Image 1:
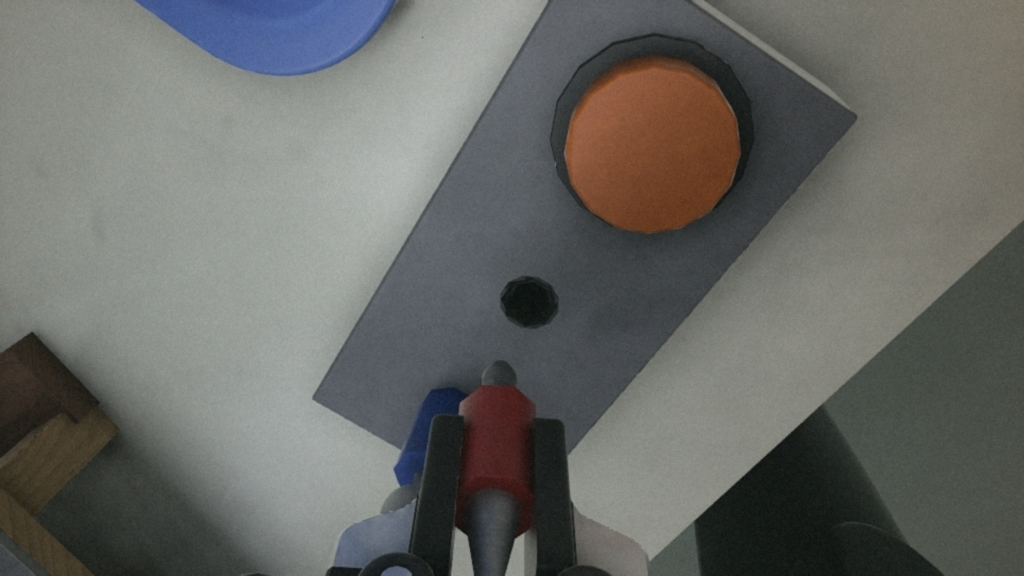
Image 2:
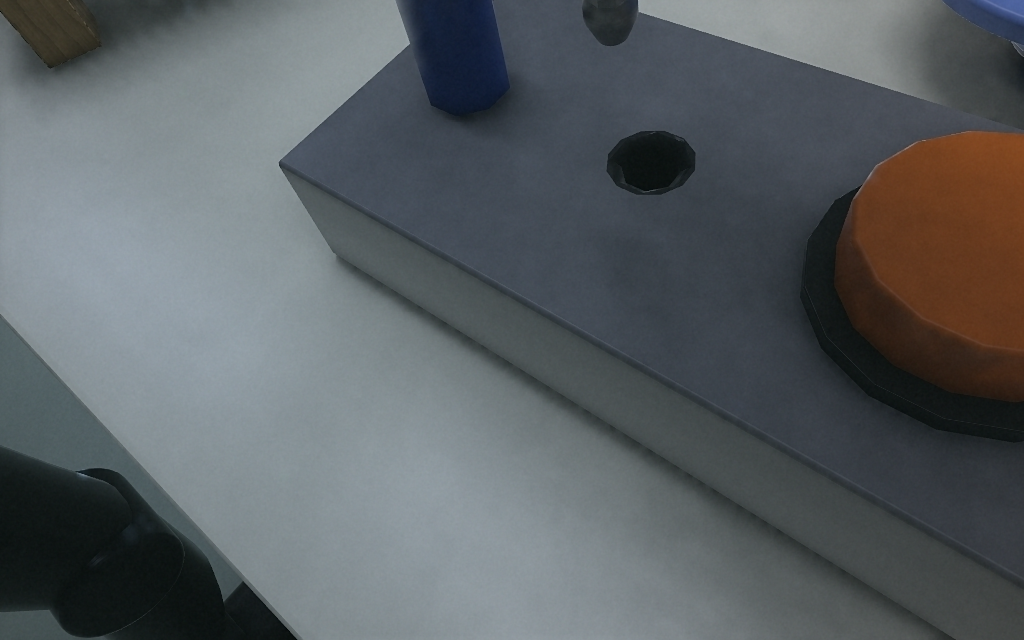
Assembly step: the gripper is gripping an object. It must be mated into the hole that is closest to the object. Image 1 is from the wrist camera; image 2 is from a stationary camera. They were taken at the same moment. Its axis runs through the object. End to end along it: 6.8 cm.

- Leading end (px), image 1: (500, 368)
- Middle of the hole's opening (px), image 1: (529, 302)
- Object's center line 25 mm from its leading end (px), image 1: (496, 436)
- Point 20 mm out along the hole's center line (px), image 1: (518, 342)
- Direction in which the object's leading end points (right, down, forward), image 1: [0.02, -0.47, 0.88]
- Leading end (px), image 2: (612, 34)
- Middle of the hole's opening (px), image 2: (650, 161)
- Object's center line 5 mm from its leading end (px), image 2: (610, 8)
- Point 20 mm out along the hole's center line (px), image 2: (650, 66)
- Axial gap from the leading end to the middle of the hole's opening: 23.1 mm
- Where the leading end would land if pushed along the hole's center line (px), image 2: (619, 146)
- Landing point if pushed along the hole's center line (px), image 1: (514, 320)

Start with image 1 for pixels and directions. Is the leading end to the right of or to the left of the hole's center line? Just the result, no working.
Left

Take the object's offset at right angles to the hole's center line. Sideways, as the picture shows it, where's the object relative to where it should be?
Too far left

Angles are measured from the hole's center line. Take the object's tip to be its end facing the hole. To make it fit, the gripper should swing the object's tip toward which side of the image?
Right

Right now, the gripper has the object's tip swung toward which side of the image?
Left

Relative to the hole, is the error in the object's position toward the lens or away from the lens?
Away from the lens

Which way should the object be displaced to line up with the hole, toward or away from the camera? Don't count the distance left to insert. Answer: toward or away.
toward
